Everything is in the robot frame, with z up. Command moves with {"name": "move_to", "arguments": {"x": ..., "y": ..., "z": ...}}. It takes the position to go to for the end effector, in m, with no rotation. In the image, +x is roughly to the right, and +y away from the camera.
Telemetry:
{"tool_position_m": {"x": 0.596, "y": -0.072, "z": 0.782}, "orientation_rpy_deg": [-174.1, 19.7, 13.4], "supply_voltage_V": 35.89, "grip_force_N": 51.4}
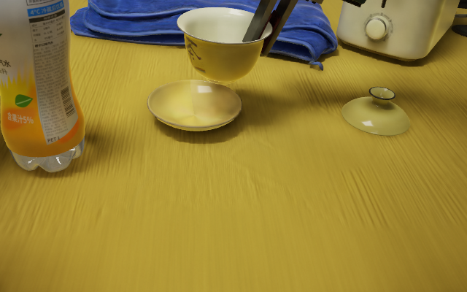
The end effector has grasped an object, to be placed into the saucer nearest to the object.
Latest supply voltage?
35.89 V

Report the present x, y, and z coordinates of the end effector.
{"x": 0.596, "y": -0.072, "z": 0.782}
